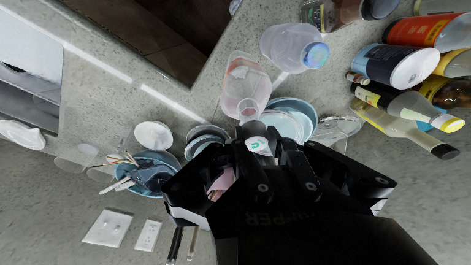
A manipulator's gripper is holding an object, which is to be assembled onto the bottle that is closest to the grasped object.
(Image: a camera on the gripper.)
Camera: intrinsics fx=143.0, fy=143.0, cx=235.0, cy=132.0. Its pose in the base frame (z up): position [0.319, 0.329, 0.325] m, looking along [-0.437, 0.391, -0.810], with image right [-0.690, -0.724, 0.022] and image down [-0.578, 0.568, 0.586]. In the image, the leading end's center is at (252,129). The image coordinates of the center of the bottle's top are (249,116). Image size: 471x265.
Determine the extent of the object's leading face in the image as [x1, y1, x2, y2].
[239, 119, 265, 137]
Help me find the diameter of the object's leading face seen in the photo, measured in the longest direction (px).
26
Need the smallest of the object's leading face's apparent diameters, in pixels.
18
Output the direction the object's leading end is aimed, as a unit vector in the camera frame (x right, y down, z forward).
[-0.04, -0.75, 0.66]
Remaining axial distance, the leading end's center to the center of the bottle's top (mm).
Can't tell exactly from this far: probably 5 to 25 mm. A closer look would settle it.
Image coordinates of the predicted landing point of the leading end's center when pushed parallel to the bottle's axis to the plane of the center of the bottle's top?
(251,121)
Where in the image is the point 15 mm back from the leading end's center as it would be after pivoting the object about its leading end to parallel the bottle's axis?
(254,136)
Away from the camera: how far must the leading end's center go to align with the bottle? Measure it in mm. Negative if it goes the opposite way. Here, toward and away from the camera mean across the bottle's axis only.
-8.1
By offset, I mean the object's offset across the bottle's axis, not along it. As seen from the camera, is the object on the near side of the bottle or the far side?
far
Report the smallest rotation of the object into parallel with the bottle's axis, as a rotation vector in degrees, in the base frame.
[8, 10, 0]
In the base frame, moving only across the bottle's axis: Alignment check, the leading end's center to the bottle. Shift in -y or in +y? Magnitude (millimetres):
3.3 mm -y
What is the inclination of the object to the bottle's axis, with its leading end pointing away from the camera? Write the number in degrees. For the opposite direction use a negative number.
-13
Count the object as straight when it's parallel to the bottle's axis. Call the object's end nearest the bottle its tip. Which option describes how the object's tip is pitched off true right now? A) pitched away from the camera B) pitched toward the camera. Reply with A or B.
B
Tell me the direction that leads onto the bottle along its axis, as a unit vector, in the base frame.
[0.00, 0.00, -1.00]
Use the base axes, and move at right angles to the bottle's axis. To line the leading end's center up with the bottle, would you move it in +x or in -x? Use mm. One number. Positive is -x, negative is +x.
-7.5
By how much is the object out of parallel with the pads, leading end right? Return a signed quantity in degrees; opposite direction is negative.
0
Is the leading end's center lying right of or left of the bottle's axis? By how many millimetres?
0.9 mm right
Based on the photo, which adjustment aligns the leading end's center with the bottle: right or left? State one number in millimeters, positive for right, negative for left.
-0.9
